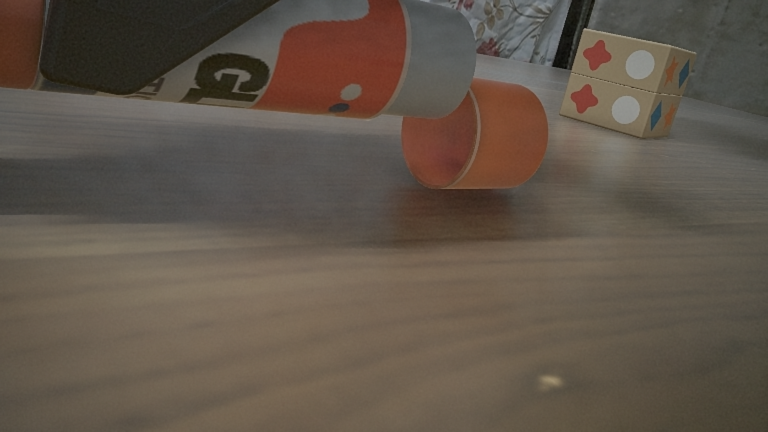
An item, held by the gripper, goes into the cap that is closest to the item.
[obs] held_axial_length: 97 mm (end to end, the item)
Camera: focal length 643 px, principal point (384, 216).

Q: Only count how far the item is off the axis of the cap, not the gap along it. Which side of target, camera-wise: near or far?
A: Near.

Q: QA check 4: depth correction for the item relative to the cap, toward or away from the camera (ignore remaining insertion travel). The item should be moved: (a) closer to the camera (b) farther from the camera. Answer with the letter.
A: b

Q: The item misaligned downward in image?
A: No
